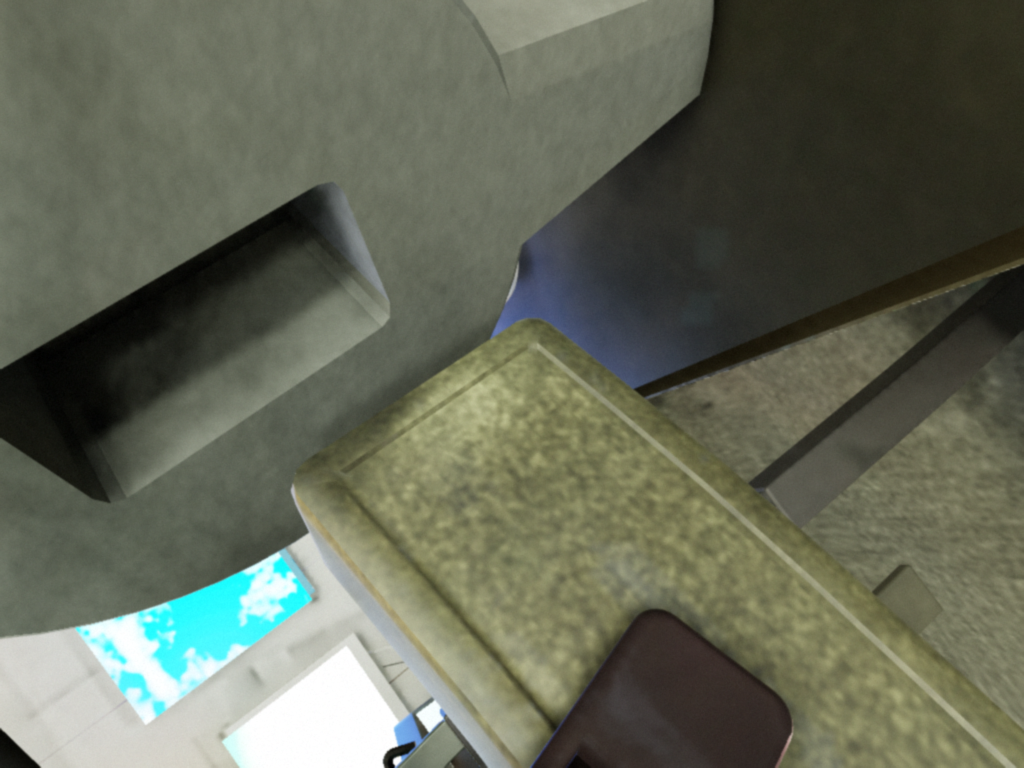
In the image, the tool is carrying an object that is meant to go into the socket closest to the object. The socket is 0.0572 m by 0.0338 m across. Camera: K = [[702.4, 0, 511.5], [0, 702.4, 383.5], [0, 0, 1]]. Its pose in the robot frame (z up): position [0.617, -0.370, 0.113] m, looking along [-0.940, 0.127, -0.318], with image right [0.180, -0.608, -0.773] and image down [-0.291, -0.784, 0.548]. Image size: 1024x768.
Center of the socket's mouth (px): (217, 351)
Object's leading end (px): (424, 427)
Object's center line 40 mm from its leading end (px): (578, 593)
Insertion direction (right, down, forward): [-0.63, -0.61, 0.48]
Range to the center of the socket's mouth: 11.7 cm
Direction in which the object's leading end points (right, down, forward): [-0.65, -0.62, 0.43]
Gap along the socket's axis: 17 mm
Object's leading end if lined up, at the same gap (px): (268, 421)
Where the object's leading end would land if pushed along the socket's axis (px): (374, 370)
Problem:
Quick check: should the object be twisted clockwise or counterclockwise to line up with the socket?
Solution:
counterclockwise
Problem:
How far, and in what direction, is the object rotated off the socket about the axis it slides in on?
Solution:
8 degrees clockwise
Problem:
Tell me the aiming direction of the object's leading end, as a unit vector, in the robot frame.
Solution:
[-0.34, 0.94, 0.03]
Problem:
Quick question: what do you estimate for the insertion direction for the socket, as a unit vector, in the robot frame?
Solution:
[-0.39, 0.92, 0.00]
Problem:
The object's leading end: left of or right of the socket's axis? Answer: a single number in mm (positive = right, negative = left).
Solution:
18
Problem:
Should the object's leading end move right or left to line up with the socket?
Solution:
Left
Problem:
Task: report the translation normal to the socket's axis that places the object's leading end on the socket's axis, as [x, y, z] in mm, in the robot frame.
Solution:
[23.2, 9.8, 21.9]
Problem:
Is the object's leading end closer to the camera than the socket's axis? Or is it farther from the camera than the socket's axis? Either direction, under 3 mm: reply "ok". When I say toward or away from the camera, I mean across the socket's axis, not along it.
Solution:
Farther
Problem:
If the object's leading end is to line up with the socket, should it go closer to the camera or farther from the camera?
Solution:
Closer
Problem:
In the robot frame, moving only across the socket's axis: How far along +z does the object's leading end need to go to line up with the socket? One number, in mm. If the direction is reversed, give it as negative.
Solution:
22
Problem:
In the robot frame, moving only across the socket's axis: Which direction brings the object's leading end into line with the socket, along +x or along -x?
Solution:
+x
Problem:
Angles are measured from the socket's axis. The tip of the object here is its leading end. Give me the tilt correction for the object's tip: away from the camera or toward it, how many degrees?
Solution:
Away from the camera, 4°
